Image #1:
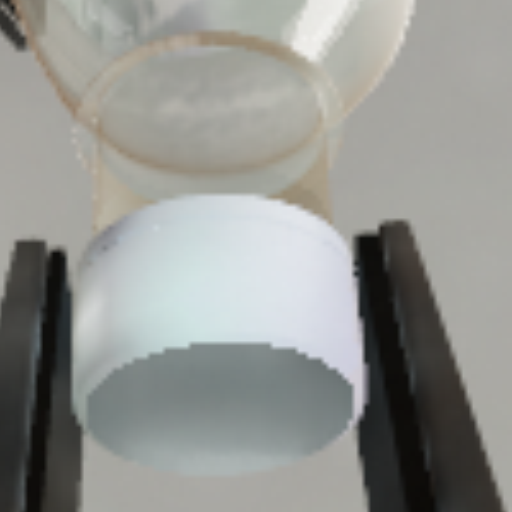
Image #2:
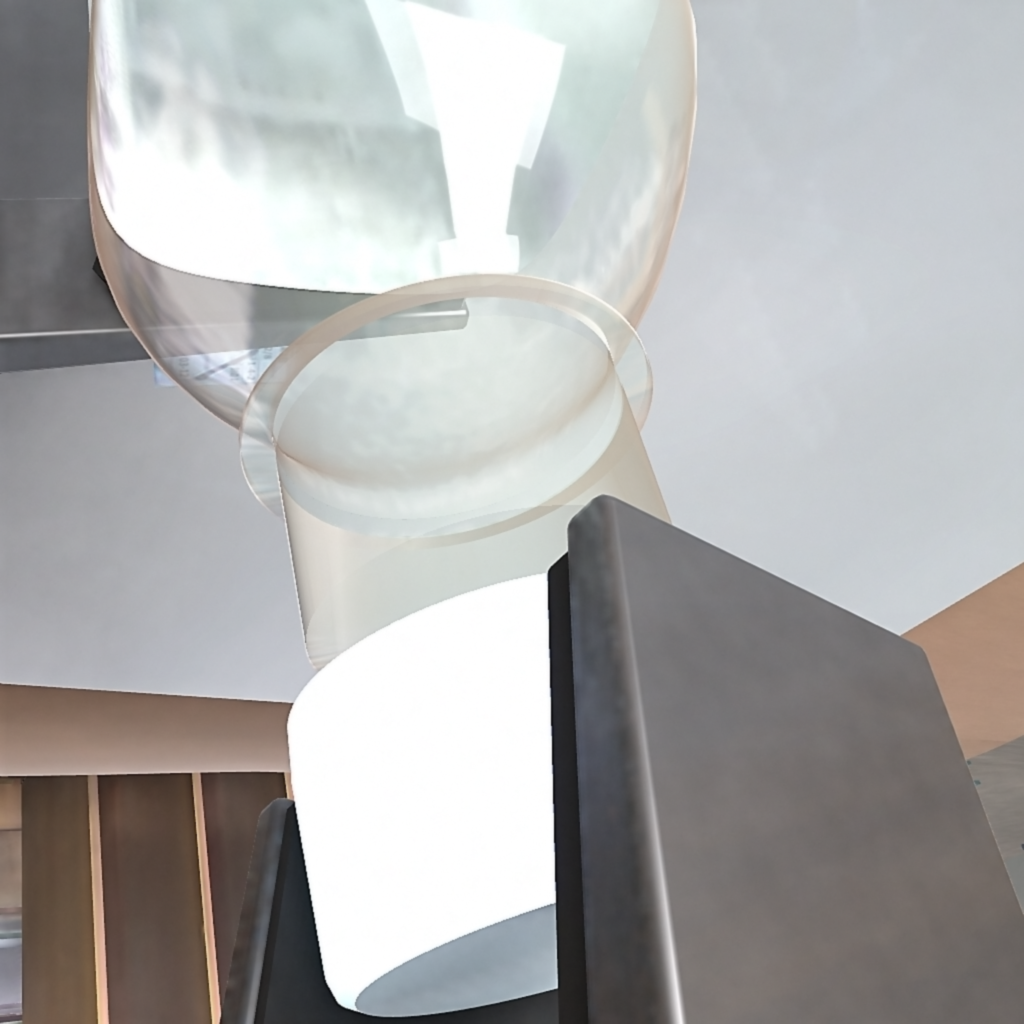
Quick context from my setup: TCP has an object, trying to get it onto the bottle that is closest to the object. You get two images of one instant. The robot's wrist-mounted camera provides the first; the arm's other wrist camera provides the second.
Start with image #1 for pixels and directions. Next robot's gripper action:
It's lined up and straight, so slide it straight on.
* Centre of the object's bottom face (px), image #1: (214,280)
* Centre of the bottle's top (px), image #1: (213,241)
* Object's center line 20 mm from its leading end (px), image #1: (220,410)
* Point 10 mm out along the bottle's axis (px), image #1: (215,301)
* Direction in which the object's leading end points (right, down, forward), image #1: [-0.03, -0.81, 0.58]
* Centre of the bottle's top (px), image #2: (499,616)
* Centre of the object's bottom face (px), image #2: (516,687)
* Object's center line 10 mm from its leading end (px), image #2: (549,804)
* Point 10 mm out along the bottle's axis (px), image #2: (527,725)
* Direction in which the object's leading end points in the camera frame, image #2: [-0.25, -0.82, 0.51]
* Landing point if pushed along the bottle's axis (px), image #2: (498,616)
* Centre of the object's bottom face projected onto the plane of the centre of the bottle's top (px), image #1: (213,240)
